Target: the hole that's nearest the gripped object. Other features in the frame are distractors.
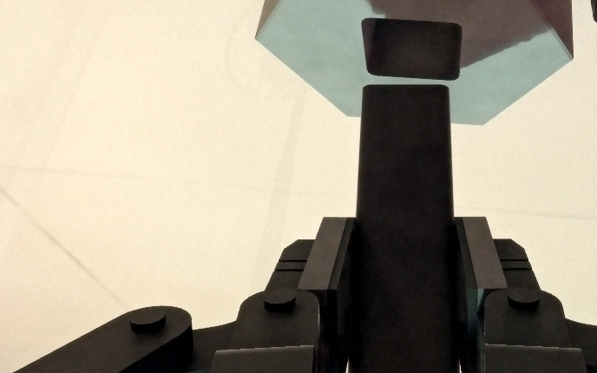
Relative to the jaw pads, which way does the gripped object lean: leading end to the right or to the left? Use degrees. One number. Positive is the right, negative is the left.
0

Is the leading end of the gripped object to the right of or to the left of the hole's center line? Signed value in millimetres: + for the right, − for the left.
0.1

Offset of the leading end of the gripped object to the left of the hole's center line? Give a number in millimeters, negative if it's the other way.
-0.1

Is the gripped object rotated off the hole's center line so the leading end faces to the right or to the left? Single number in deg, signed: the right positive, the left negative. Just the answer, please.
-5

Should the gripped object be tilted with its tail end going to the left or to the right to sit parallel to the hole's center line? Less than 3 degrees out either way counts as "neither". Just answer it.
left

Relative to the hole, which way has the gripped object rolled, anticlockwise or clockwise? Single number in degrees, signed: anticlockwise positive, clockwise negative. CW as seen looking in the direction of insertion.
-1

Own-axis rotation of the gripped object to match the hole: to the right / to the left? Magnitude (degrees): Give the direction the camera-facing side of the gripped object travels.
left, 1 degree

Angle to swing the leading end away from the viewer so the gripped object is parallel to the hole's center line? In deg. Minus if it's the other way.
-4

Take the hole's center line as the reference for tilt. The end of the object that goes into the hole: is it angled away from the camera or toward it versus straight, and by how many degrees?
Away from the camera, 4°

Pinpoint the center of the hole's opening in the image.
(412, 50)

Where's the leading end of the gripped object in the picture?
(406, 108)

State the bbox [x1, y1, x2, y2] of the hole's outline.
[360, 17, 462, 81]

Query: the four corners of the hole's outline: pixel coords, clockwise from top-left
(360, 17), (462, 23), (459, 81), (367, 75)

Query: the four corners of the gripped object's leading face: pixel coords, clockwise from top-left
(361, 83), (450, 83), (446, 132), (365, 132)

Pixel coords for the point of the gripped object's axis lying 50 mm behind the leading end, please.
(404, 301)

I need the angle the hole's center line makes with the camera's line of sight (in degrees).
54 degrees

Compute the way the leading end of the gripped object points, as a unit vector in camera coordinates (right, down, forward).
[-0.01, -0.81, 0.59]

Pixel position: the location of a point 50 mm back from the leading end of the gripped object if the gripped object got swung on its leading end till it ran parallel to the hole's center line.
(384, 305)

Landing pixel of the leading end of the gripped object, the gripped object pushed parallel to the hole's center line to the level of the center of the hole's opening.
(412, 50)
